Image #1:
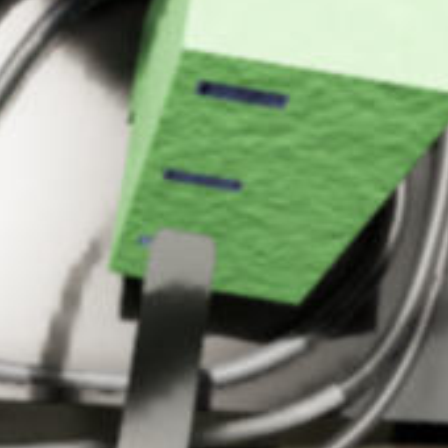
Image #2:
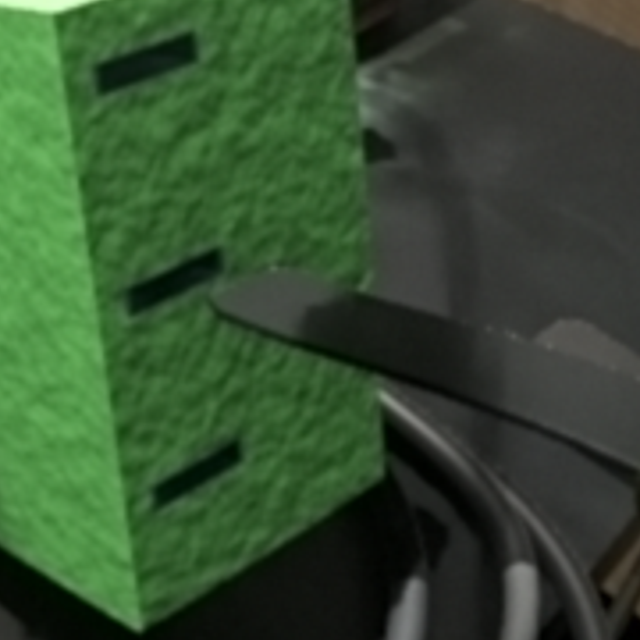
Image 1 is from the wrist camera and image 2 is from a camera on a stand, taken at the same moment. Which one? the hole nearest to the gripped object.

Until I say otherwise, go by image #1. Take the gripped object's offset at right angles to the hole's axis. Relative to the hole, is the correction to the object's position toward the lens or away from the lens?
Away from the lens
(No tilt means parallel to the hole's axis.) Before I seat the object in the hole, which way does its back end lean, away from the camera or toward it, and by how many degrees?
Away from the camera, by 3 degrees.
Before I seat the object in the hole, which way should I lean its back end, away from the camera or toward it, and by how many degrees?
Toward the camera, by 3 degrees.
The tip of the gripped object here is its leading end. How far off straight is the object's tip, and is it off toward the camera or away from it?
3°, toward the camera
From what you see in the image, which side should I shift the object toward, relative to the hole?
The right
